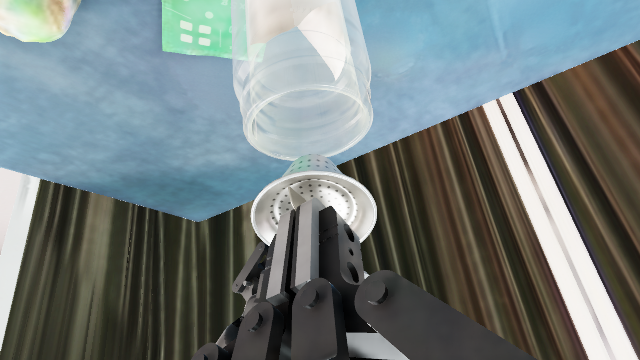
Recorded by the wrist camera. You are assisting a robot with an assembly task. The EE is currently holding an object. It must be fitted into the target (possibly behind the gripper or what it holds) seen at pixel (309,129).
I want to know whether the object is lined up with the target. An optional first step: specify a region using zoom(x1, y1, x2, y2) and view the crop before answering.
zoom(210, 30, 440, 260)
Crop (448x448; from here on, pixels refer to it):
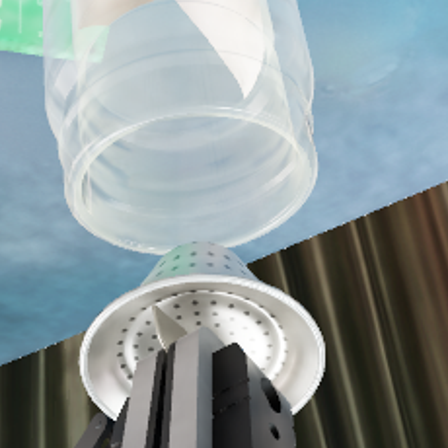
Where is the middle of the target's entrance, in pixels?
(193, 193)
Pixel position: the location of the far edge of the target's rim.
(200, 249)
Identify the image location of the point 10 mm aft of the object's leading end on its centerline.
(201, 309)
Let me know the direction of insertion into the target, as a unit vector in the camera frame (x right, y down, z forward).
[-0.12, -0.89, 0.45]
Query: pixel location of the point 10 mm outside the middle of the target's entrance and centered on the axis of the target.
(198, 232)
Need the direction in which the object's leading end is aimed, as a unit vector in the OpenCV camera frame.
[-0.04, -0.66, 0.75]
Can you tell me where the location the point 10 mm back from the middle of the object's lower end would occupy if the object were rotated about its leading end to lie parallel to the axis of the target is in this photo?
(205, 319)
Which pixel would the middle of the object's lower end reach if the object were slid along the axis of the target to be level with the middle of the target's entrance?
(191, 212)
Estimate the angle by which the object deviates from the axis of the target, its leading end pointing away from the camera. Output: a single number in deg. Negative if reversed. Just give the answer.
22
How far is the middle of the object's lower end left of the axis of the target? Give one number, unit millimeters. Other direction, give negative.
1.1
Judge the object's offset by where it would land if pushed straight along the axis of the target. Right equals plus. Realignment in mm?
1.1 mm
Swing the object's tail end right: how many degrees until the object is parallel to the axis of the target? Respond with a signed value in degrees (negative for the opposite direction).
3
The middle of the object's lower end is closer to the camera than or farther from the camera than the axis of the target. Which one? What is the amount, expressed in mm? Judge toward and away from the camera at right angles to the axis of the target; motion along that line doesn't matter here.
7.4 mm farther
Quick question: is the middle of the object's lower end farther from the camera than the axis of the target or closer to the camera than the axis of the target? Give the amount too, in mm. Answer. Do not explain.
7.4 mm farther
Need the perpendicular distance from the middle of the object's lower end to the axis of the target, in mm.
7.4
